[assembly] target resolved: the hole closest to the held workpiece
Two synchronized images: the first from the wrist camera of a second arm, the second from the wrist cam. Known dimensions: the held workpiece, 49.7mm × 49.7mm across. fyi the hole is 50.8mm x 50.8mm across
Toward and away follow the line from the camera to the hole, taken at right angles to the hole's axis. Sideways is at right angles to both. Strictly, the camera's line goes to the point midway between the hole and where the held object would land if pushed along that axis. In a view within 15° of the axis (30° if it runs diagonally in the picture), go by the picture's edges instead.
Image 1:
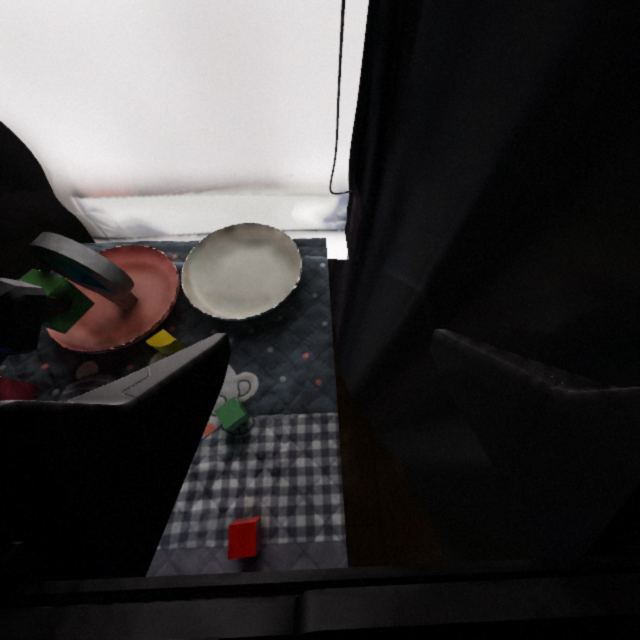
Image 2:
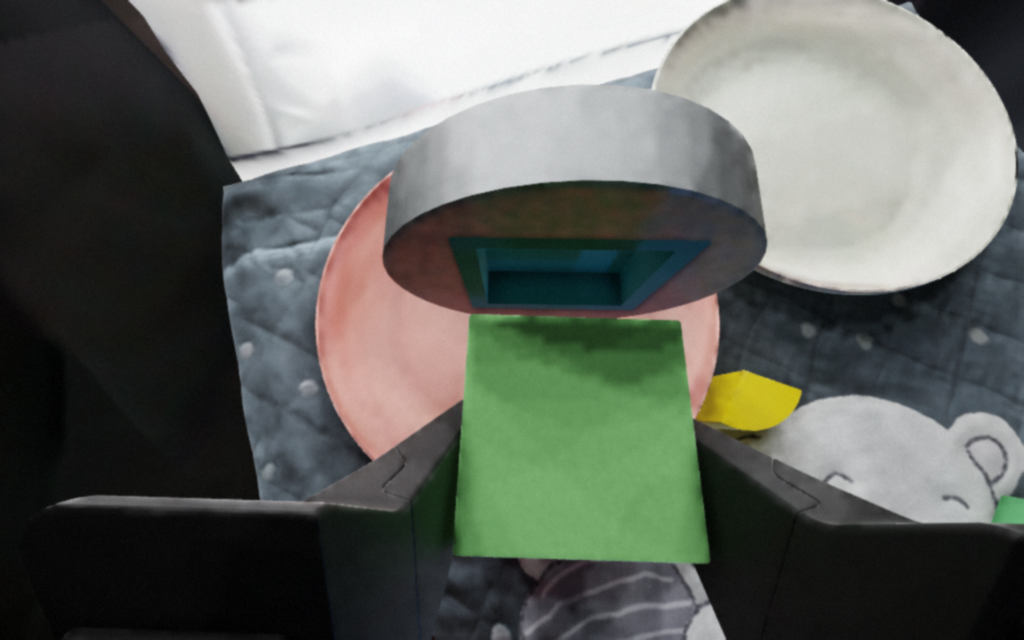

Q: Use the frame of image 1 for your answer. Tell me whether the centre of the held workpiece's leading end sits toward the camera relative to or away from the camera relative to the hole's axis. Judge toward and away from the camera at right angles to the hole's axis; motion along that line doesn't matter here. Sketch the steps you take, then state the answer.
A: Image 1: leading end at (65, 286), hole at (80, 276)
Image 2: leading end at (561, 345), hole at (562, 282)
Let g be the gap along the axis, d the offset away from image 1's camera, and s the offset to the right in image 1
s ≈ -4.0 mm
In image 1 it looks 20.0 mm out along the axis: 0.97 g + 0.23 d = 20.0
In image 2 it looks -0.7 mm across the axis (right is positive): -0.87 d + 0.5 s = -0.7
Solving: g = 21.0 mm, d = -1.5 mm
Final answer: toward
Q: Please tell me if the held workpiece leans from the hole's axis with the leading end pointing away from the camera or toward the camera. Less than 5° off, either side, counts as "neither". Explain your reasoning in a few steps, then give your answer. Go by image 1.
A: If it were straight, the held workpiece would be seen about 79° from end-on
It's seen about 76° from end-on
Its tail end leans 79 - 76 = 3° toward the camera, so its leading end points away from the camera
Final answer: neither
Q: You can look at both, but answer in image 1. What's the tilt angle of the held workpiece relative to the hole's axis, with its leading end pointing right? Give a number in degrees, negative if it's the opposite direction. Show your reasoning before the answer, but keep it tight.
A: Leading end at (65, 286)
10 mm back along its center line: (59, 292)
If it were straight, that would be at (59, 293)
The difference has a component of 1.0 px left
At about 1.07 px/mm, that's 1.0 / 1.07 = 0.9 mm
Its tail end leans asin(0.9 / 10) = 5° that way, so its leading end points right
Final answer: 5
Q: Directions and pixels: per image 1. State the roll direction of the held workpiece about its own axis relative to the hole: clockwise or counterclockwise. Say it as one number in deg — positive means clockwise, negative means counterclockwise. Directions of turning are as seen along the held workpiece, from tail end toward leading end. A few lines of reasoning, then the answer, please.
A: Across its leading end, its midline runs from (49, 273) to (80, 298)
Matched to the hole, that would run from (49, 273) to (80, 298)
So it's rolled about 0°
Final answer: 0
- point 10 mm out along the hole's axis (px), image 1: (75, 282)
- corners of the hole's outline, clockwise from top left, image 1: (46, 258), (80, 268), (110, 291), (79, 282)
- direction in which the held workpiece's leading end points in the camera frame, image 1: [0.30, -0.80, 0.52]
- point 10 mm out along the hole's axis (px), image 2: (563, 313)
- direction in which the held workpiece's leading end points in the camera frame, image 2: [0.03, -0.94, 0.34]
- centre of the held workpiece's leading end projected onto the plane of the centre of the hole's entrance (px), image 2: (560, 278)
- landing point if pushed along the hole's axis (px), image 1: (76, 273)
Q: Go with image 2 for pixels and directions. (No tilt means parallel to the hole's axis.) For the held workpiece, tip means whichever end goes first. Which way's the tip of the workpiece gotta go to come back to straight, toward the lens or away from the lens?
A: Toward
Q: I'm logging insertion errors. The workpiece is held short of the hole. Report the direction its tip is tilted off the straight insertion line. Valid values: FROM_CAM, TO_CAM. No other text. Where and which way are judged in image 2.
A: FROM_CAM
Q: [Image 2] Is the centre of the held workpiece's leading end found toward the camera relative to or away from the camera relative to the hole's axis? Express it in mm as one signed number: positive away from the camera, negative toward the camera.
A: -4.2
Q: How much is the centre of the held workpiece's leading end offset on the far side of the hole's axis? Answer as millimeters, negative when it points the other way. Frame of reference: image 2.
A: -4.2
